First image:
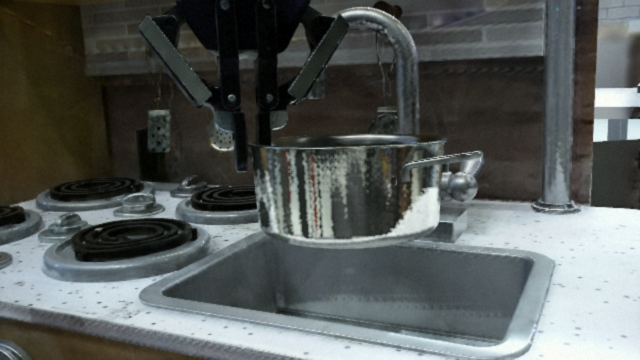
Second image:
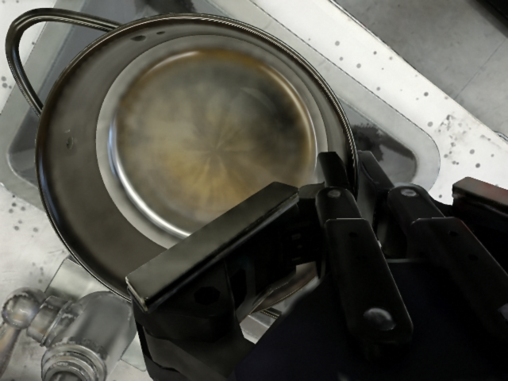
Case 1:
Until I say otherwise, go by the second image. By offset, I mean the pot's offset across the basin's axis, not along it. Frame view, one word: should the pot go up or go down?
down
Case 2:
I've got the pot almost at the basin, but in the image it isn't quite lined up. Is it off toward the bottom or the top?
top
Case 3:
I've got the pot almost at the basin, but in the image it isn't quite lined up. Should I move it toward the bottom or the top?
bottom
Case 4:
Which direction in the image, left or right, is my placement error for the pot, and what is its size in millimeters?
Right, 5.9 mm
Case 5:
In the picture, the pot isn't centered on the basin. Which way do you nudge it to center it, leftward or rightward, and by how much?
Leftward, 5.9 mm
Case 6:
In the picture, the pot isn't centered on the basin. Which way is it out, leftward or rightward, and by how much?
Rightward, 5.9 mm
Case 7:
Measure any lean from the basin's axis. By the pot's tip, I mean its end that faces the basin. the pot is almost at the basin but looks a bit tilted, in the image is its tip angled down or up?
its tip is angled up.
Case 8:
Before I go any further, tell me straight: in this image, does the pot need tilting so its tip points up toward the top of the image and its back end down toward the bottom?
No
